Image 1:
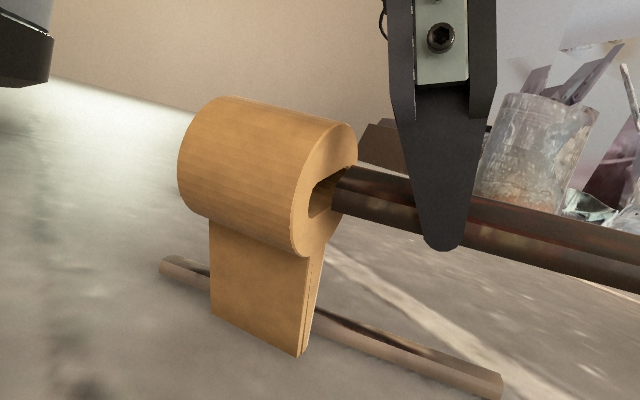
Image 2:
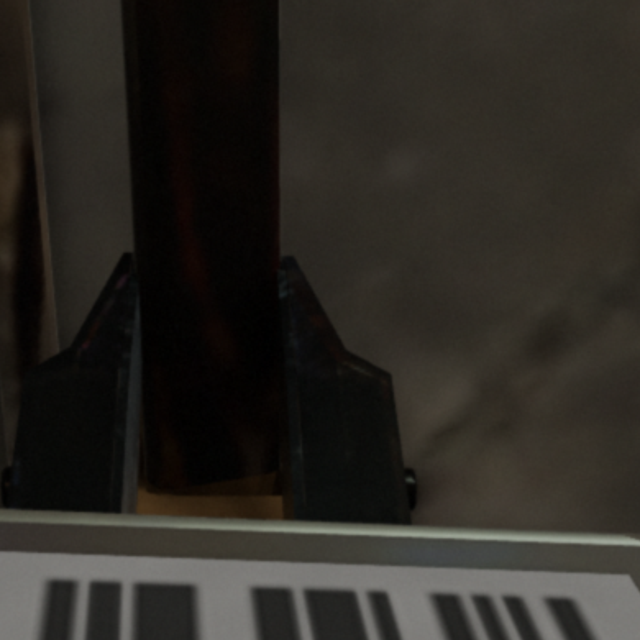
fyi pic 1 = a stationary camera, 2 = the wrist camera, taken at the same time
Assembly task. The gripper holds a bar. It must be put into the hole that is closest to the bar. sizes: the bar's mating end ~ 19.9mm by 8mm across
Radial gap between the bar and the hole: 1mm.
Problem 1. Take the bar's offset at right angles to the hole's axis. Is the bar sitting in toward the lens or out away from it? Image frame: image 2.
in
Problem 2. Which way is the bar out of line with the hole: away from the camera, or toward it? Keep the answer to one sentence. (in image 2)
It is out of line toward the camera.
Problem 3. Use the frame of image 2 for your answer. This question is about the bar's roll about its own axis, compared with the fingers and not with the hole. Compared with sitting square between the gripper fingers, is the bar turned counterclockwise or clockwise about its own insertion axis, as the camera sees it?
Counterclockwise
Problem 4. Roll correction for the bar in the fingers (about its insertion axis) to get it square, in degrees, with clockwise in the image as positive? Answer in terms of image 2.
17°
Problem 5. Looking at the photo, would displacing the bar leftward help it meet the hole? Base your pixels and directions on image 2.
No
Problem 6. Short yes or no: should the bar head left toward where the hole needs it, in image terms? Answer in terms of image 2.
No
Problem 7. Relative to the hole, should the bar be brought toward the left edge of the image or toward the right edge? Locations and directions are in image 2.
It should be brought toward the right edge.
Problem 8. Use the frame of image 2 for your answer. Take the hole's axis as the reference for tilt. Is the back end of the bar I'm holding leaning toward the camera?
Yes.
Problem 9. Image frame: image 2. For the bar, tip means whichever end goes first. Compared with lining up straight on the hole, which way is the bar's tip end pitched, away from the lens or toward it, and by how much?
Away from the lens, 3°
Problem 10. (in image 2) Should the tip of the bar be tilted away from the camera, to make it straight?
No
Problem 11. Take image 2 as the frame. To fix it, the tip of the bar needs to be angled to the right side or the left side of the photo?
It needs to be angled to the left side.
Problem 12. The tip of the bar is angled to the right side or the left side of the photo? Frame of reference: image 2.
It is angled to the right side.
